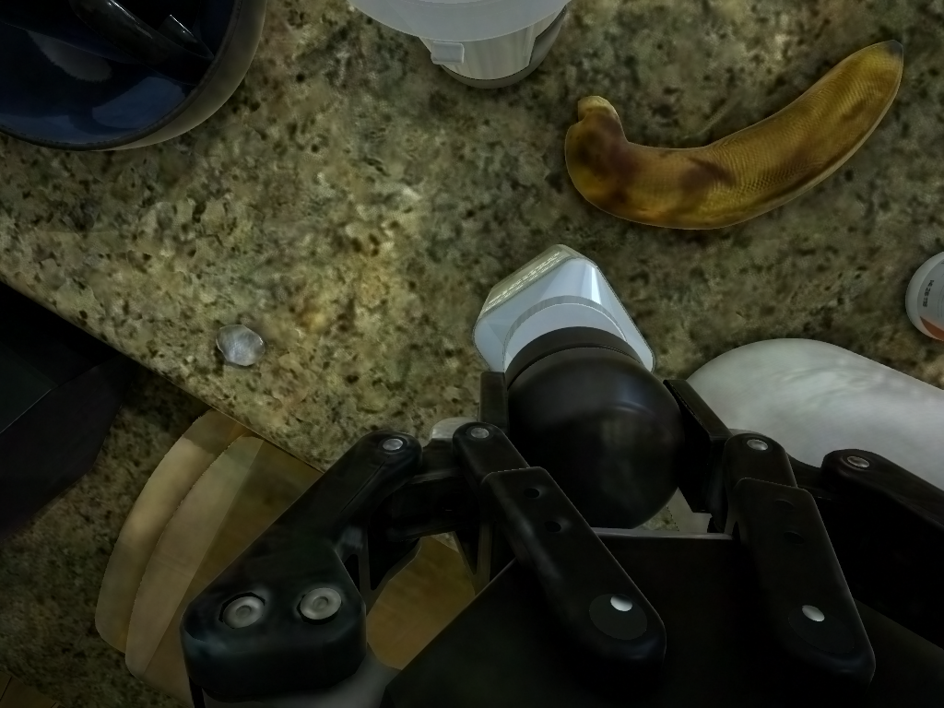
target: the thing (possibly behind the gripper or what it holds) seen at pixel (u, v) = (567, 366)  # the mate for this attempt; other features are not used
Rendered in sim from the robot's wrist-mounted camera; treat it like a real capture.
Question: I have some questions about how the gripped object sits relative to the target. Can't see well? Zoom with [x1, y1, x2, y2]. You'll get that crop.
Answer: [430, 200, 750, 520]
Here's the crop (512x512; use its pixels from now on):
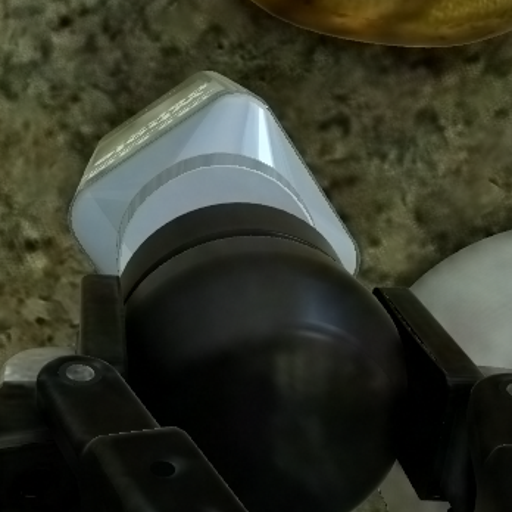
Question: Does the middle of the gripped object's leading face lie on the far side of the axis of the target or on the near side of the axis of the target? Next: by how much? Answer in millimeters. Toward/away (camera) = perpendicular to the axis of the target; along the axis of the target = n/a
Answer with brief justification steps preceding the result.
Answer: Leading end at (229, 308), target at (219, 266)
Gap along the axis ≈ 6.6 mm
Pushed straight on, it lands at (226, 299)
Its miss has a component of 33.7 px to the far side
Scale that way ≈ 4.63 px/mm
Offset = 33.7 / 4.63 = 7.3 mm
=> 7.3 mm to the far side
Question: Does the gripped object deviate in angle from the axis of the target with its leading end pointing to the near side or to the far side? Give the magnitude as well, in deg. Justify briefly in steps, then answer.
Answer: Leading end at (229, 308)
30 mm back along its center line: (255, 398)
If it were straight, that would be at (245, 362)
The difference has a component of 38.7 px to the far side
At about 5.52 px/mm, that's 38.7 / 5.52 = 7.0 mm
Its tail end leans asin(7.0 / 30) = 13° that way, so its leading end points to the near side
=> 13° to the near side
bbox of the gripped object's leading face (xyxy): [113, 201, 347, 404]
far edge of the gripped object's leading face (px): (257, 400)
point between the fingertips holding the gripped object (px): (238, 323)
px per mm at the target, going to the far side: 4.7
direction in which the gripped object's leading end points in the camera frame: [0.02, -0.45, 0.89]
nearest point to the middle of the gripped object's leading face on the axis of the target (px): (221, 274)
